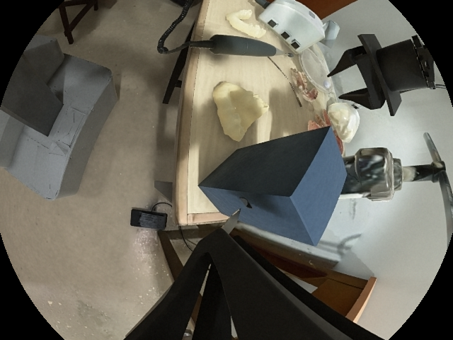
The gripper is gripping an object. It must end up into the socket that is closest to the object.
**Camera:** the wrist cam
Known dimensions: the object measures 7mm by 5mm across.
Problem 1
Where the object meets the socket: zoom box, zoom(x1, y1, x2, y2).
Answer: zoom(200, 140, 300, 240)
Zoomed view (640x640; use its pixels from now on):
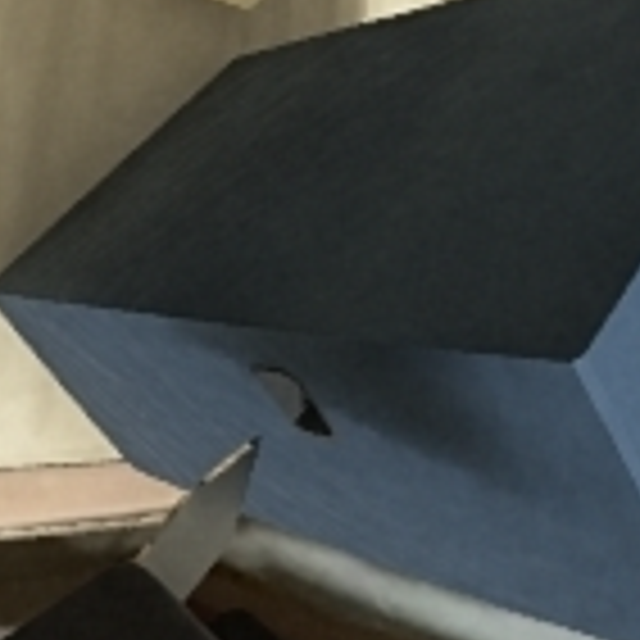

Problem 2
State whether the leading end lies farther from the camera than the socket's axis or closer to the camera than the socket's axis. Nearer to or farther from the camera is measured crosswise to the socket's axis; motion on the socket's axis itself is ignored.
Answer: closer

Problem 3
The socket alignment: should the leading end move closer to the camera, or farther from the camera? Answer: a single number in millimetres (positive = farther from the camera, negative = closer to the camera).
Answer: 5.8

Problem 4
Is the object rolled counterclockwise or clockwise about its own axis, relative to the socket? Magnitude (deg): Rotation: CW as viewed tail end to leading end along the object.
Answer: 2 degrees clockwise
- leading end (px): (259, 437)
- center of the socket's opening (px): (295, 403)
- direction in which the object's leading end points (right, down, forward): [0.57, -0.68, 0.45]
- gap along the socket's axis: 6.4 mm
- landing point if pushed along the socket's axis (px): (307, 383)
